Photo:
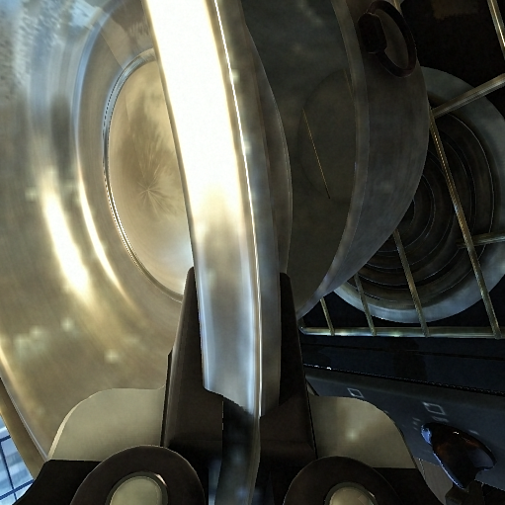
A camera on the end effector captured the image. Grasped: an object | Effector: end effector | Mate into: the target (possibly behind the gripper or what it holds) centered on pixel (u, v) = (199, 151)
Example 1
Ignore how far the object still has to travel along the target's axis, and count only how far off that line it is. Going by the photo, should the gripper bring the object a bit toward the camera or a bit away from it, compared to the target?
A bit away from the camera, 10.6 mm.
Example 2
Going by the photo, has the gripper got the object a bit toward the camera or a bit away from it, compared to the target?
A bit toward the camera, 10.6 mm.
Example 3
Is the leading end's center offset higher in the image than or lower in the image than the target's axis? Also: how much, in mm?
15.0 mm lower
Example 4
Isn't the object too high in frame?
No
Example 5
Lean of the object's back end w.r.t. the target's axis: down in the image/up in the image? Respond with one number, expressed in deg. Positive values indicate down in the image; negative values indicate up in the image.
0
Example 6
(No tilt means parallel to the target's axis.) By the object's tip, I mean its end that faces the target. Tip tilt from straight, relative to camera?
8° away from the camera.
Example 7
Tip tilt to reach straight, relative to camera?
8° toward the camera.
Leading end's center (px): (168, 186)
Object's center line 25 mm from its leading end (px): (118, 193)
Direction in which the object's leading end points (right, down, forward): [0.67, -0.24, 0.70]
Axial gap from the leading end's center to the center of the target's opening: 25.1 mm
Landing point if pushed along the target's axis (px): (214, 180)
